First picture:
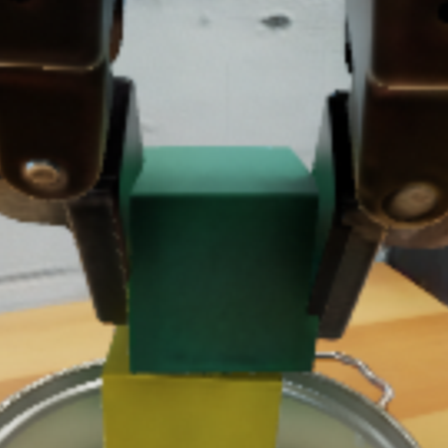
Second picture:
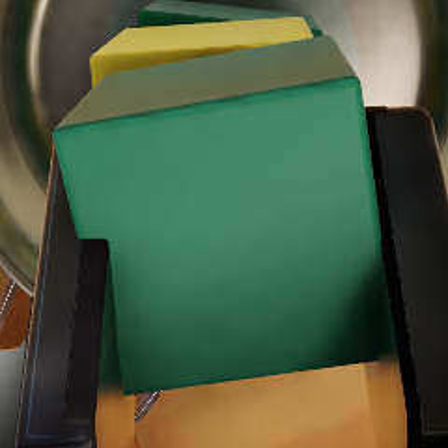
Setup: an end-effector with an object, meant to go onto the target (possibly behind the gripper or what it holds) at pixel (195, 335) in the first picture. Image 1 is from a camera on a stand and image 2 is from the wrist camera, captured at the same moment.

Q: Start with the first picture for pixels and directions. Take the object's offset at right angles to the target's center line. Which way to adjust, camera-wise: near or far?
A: Far.
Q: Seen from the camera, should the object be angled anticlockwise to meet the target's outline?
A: No
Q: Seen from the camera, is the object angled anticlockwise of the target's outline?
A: Yes
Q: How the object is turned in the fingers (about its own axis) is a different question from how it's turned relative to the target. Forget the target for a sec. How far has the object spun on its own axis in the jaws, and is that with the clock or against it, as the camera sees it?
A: 7 degrees against the clock
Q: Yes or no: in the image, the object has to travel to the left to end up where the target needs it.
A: Yes
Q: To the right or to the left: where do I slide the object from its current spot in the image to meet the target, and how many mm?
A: To the left, 3.3 mm
